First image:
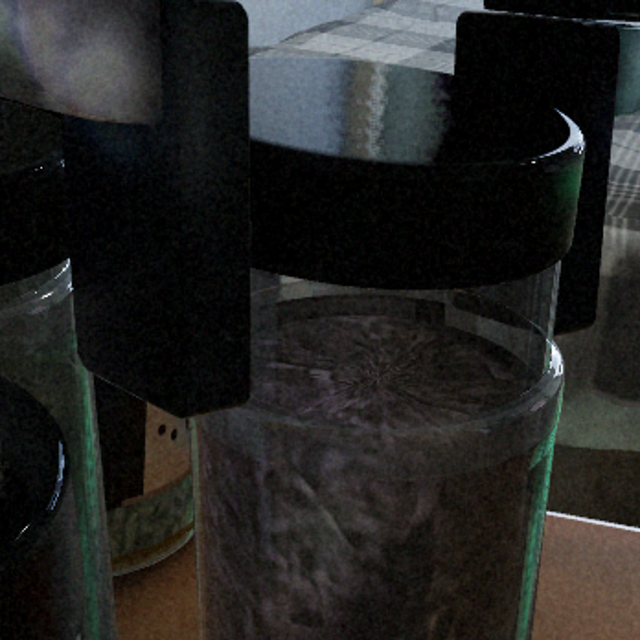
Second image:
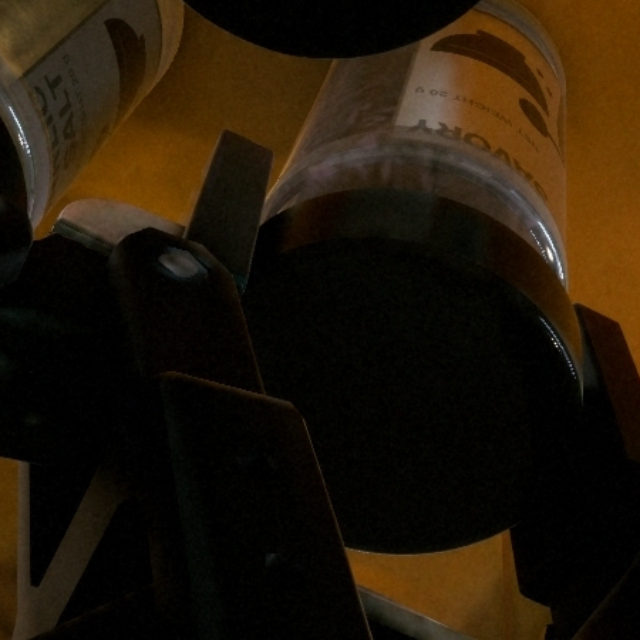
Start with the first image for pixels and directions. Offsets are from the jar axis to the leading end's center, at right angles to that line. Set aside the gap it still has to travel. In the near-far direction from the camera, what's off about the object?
It's too far from the camera.
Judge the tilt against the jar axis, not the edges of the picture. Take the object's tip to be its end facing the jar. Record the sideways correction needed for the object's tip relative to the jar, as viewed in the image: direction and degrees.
Right, 2.0°
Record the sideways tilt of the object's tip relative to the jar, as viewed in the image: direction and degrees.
Left, 2.0°
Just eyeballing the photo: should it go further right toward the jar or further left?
It should go further right.
